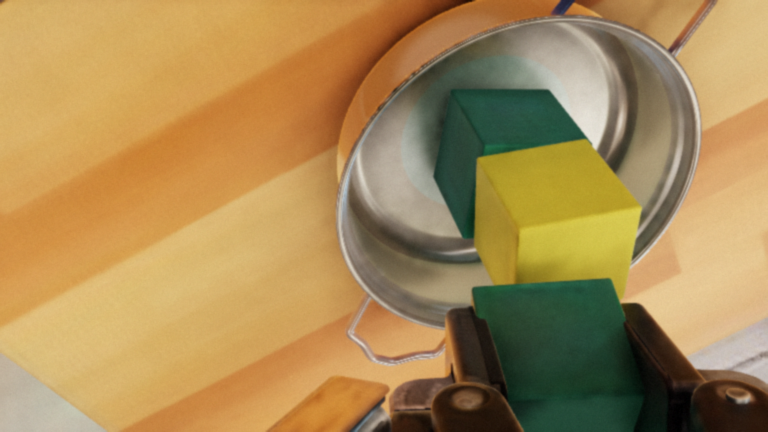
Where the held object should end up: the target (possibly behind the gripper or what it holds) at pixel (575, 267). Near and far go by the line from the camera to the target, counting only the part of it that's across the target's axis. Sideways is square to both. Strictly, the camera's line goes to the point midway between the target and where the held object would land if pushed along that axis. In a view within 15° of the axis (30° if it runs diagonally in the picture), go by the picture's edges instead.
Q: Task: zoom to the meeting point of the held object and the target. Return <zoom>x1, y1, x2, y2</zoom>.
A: <zoom>350, 52, 730, 432</zoom>
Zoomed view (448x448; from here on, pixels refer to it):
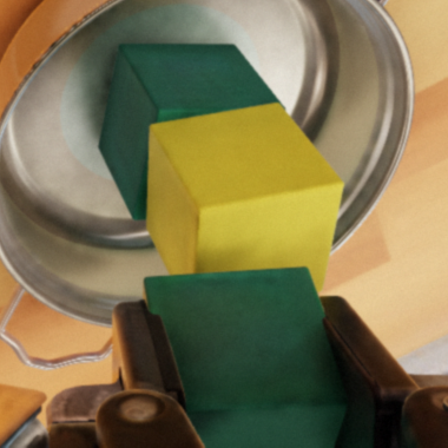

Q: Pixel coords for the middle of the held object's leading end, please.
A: (219, 324)

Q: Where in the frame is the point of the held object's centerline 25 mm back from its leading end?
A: (247, 439)

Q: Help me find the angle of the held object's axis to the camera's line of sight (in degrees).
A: 50 deg

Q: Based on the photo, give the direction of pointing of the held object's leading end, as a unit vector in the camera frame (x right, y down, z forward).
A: [-0.04, -0.65, 0.76]

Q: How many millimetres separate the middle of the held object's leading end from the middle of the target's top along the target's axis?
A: 12.2 mm

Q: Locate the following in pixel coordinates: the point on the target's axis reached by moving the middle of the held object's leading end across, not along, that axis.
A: (292, 297)

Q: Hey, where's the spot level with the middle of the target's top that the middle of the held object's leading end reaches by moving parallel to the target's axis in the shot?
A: (196, 280)

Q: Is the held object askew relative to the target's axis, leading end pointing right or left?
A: Right

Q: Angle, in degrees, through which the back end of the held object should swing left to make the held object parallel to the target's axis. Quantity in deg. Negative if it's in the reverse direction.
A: -11

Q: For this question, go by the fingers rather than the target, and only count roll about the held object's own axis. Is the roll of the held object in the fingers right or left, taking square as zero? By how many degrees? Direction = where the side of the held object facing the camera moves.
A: Left, 2 deg

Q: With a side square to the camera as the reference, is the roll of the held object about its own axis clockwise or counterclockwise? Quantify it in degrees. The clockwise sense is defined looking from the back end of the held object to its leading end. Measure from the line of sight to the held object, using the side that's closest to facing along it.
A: Clockwise, 13 deg

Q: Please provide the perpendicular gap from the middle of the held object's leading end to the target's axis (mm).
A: 14.5 mm
